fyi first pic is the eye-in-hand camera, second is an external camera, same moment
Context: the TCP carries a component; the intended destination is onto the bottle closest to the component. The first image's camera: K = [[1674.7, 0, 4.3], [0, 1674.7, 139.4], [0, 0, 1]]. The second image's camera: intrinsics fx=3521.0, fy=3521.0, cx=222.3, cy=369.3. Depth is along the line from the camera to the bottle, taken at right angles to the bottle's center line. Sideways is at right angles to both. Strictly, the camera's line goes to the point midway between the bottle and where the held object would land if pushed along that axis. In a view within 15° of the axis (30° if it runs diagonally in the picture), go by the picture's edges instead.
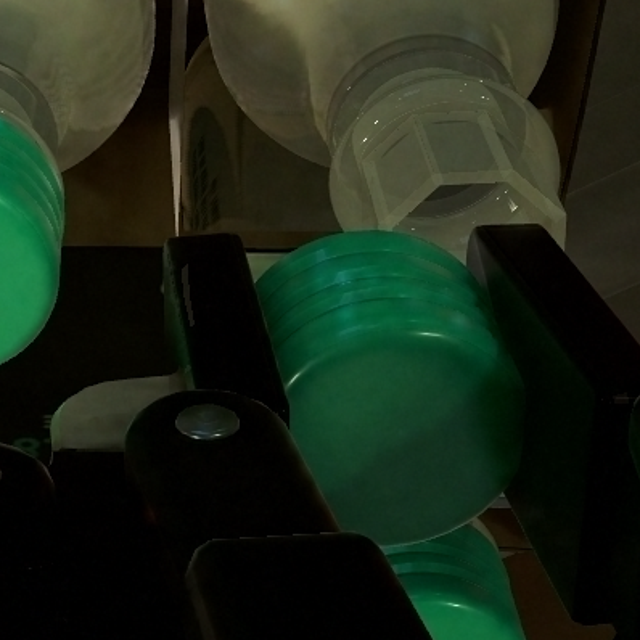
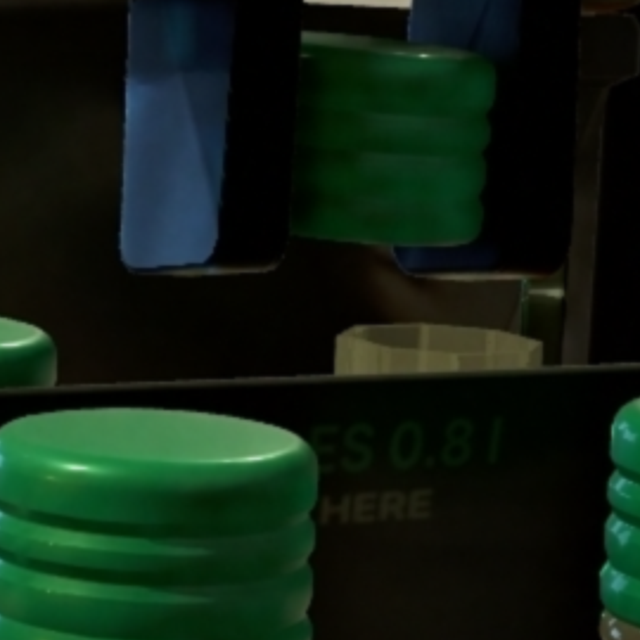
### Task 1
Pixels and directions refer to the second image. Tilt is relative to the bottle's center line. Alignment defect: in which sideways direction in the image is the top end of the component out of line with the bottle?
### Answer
Right
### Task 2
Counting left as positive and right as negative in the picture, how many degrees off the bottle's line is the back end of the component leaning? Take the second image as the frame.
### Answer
-3°
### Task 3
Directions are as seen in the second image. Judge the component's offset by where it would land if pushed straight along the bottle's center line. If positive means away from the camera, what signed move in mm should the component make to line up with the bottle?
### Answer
+8.9 mm
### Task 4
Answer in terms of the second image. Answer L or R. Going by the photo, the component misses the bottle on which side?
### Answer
L
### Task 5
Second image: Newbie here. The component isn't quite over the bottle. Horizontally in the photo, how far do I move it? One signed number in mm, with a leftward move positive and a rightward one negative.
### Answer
-9.7 mm
